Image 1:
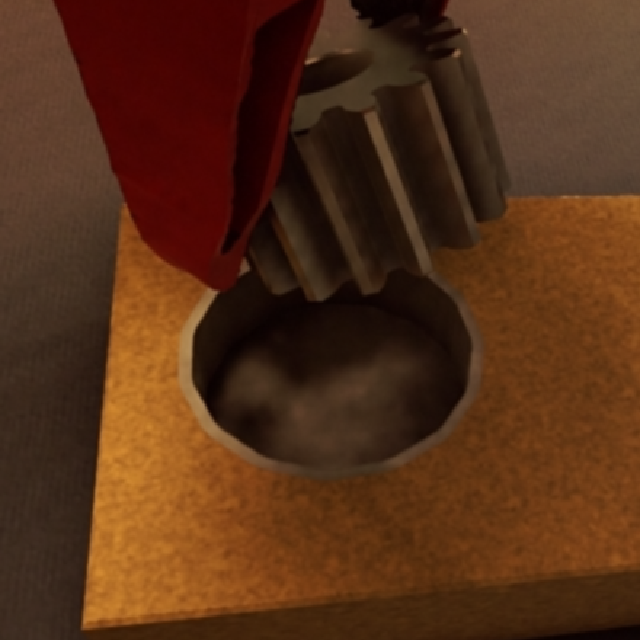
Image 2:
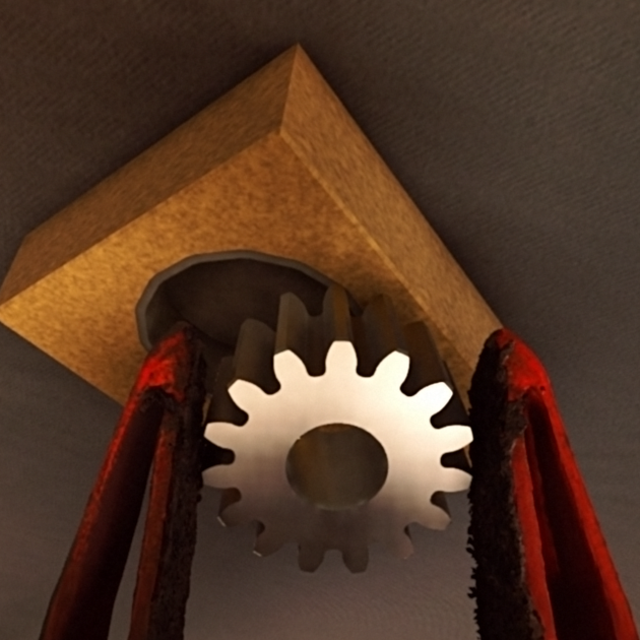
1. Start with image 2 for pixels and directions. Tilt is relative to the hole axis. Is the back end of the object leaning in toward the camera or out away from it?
toward
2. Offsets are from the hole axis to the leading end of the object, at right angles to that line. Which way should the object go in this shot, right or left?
It should go left.
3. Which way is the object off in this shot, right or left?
It's off to the right.
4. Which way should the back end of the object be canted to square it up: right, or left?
It should be canted left.
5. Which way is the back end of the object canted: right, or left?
It's canted right.
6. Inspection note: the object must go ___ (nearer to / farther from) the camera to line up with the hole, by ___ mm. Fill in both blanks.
Farther from, 3.5 mm
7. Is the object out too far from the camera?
No
